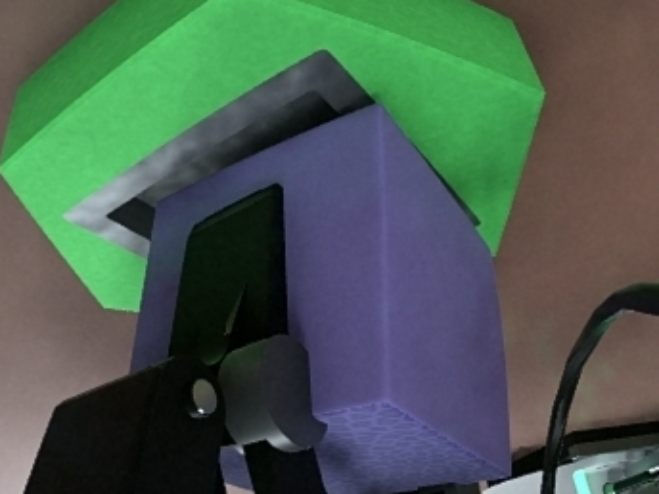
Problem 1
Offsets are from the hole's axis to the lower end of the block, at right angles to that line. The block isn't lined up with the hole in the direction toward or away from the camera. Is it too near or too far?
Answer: Too near
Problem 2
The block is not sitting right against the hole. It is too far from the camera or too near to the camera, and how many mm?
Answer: Too near to the camera, by 3.7 mm.
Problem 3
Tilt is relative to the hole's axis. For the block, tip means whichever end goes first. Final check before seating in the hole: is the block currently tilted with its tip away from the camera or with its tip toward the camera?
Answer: It is tilted with its tip 2° away from the camera.
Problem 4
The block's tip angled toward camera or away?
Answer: away
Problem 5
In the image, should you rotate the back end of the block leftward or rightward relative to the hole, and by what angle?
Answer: Rightward, 8°
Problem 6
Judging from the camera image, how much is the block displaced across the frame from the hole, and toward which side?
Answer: 12.0 mm toward the right
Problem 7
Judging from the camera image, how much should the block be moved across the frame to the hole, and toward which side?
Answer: 12.0 mm toward the left
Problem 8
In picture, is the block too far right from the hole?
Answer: Yes
